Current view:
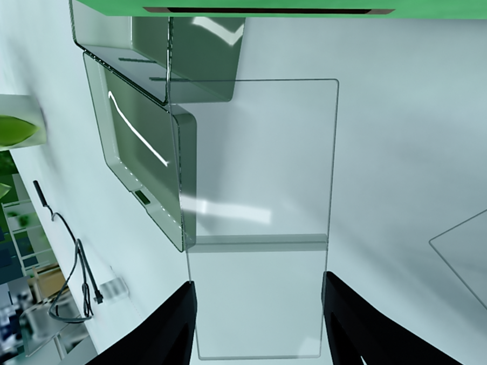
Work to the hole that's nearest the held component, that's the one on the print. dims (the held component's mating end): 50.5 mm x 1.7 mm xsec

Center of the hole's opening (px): (269, 10)
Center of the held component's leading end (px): (253, 79)
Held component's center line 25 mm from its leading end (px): (255, 163)
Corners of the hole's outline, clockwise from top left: (167, 7), (372, 9), (366, 13), (172, 12)
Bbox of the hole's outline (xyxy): [167, 7, 372, 13]
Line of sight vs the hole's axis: 76.3°
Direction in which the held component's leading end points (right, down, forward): [-0.01, -0.95, -0.32]
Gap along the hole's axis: 17.0 mm
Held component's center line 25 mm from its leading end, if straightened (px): (253, 163)
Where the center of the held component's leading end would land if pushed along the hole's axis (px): (252, 12)

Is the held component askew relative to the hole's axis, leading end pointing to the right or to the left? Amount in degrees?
0.9° left

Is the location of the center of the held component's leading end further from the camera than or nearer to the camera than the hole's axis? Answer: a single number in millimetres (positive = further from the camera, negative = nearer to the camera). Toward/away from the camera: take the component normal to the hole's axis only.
2.1
